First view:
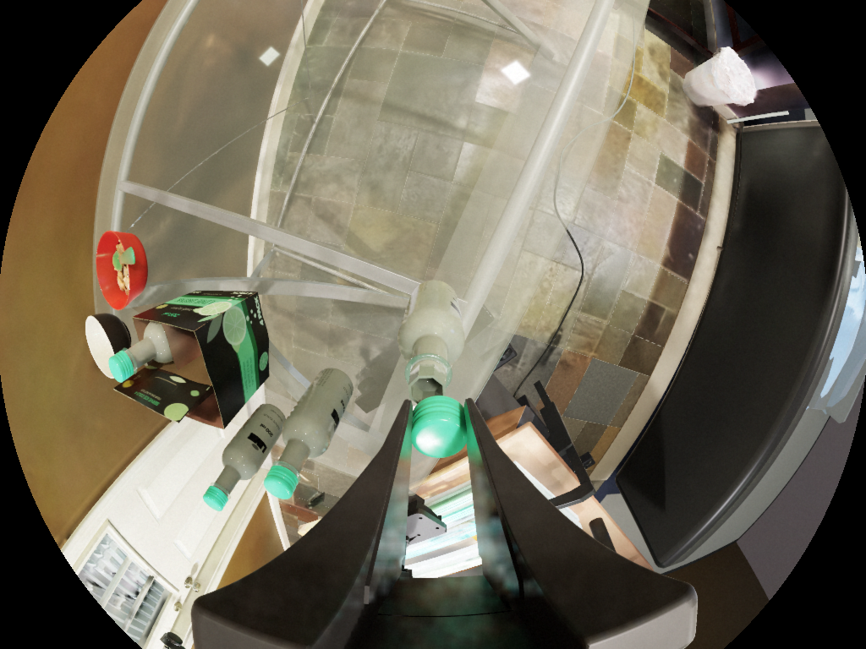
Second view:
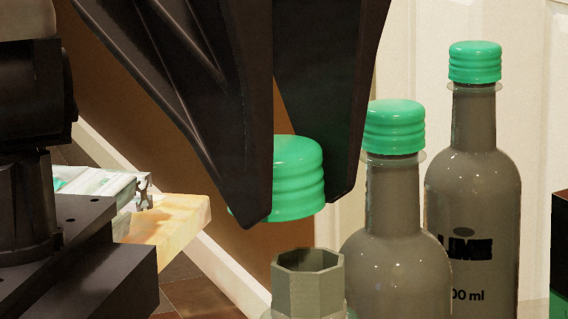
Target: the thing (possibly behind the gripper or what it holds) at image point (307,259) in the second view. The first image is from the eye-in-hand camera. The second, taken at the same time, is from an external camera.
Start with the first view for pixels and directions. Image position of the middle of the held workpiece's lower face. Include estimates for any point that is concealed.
(439, 416)

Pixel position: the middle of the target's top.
(427, 391)

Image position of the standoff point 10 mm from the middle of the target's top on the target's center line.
(426, 402)

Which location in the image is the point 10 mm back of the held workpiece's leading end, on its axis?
(439, 430)

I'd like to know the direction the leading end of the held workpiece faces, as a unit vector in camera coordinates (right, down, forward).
[0.01, -0.37, 0.93]

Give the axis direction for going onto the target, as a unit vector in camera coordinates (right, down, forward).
[0.03, -0.35, 0.94]

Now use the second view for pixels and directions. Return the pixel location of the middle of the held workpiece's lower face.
(276, 206)

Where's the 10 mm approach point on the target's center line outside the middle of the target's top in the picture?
(306, 224)

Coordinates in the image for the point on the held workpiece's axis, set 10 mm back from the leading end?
(274, 169)

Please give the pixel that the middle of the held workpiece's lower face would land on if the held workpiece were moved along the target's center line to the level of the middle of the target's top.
(278, 260)

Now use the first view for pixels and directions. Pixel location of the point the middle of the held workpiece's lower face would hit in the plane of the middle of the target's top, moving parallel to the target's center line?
(439, 399)

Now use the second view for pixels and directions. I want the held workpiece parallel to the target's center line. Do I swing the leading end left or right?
left
